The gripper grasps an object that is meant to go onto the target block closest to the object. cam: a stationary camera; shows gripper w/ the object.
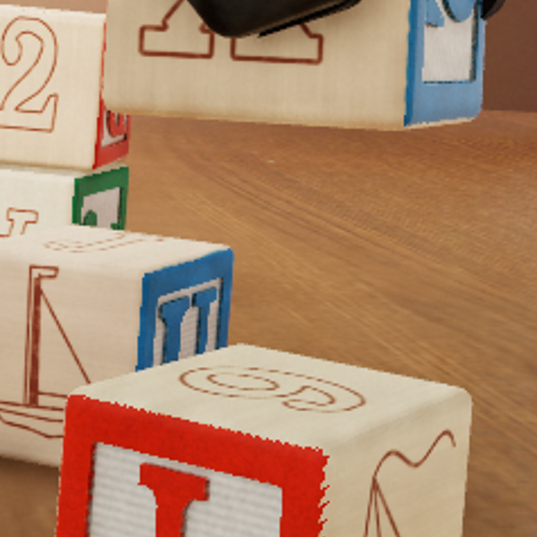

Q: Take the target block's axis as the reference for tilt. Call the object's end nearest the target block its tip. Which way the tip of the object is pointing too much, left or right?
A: It points too much to the right.

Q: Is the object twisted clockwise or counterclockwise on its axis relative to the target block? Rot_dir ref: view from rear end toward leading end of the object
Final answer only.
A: counterclockwise

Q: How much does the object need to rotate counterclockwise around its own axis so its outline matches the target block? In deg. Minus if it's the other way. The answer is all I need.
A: -13

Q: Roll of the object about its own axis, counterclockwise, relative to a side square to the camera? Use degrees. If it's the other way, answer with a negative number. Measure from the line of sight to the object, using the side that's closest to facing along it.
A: -19

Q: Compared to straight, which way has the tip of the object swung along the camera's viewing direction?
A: Toward the camera

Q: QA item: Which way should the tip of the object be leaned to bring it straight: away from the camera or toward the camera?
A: The tip should be leaned 2° away from the camera.

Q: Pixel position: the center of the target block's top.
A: [277, 387]

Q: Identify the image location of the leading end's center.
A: [302, 117]

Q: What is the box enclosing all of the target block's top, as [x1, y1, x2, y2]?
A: [60, 339, 478, 448]

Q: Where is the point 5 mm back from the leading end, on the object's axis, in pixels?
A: [304, 67]

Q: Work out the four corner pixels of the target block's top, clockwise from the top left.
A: [60, 387], [238, 339], [478, 387], [329, 448]

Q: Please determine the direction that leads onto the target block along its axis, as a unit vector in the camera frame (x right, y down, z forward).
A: [-0.08, 1.00, 0.02]

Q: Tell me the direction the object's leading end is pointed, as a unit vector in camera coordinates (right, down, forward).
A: [-0.05, 1.00, -0.01]

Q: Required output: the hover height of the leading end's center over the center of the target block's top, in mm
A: 27.1

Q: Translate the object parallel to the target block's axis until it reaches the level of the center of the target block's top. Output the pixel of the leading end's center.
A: [280, 388]
